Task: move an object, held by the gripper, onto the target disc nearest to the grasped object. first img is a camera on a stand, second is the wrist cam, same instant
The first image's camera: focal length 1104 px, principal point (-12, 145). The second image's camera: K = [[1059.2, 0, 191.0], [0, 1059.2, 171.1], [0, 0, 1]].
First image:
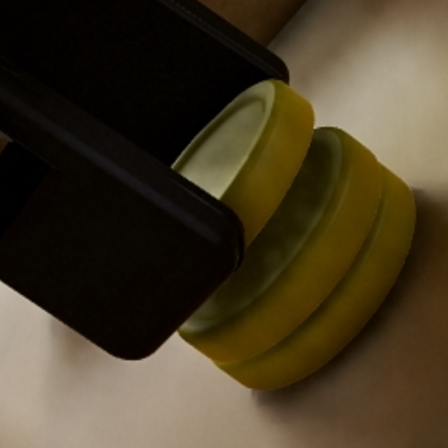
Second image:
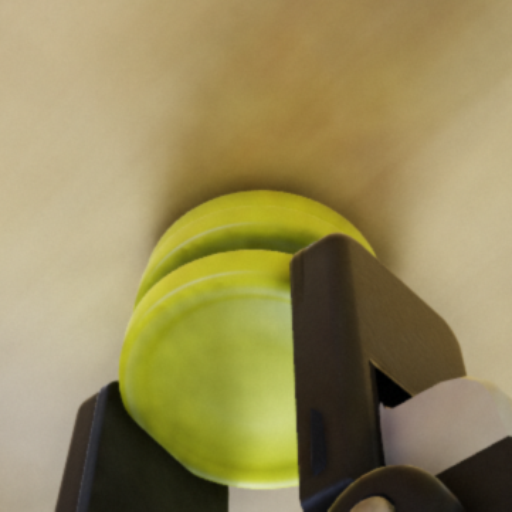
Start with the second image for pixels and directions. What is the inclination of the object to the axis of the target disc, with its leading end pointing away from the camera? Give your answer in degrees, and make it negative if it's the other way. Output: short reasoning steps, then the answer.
If it were straight, the object would be seen about 35° from end-on
It's seen about 38° from end-on
Its back end leans 38 - 35 = 3° farther from the camera, so its leading end points closer to the camera
Answer: -3
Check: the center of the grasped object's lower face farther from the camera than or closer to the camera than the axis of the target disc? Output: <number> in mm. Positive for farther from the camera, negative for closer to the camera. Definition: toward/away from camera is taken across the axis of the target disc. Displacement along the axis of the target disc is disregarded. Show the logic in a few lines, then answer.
The second image: leading end at (256, 359), target disc at (259, 339)
The first image: leading end at (229, 209), target disc at (252, 228)
Let g be the gap along the axis, d the offset away from the second image's camera, and s the offset to the right in the second image
s ≈ -0.3 mm
In the second image it looks 2.3 mm out along the axis: 0.56 g + 0.83 d = 2.3
In the first image it looks 3.6 mm out along the axis: 0.94 g + 0.35 d - 0.07 s = 3.6
Solving: g = 3.7 mm, d = 0.3 mm
Answer: 0.3
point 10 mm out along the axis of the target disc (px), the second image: (257, 389)
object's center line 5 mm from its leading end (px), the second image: (255, 386)
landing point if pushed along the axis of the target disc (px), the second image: (257, 341)
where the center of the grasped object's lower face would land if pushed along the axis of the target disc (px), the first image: (253, 226)
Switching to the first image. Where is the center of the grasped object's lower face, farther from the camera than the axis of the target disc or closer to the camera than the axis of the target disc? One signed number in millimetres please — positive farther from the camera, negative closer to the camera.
0.3
